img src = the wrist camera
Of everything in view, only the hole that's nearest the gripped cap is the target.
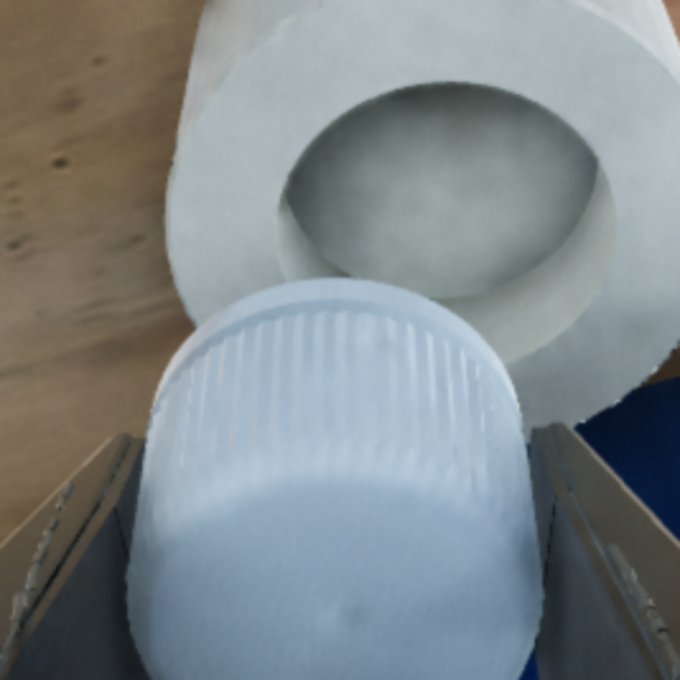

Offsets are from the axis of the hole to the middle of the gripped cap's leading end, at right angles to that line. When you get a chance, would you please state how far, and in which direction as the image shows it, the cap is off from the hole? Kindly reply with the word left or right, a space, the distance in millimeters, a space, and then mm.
left 10.8 mm
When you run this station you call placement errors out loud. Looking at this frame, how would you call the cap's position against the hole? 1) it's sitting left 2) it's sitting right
1
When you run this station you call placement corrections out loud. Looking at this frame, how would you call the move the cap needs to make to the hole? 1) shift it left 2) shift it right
2
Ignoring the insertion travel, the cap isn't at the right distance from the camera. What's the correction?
Bring it closer to the camera.
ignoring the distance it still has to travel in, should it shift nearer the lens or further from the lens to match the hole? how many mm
nearer the lens, 2.5 mm
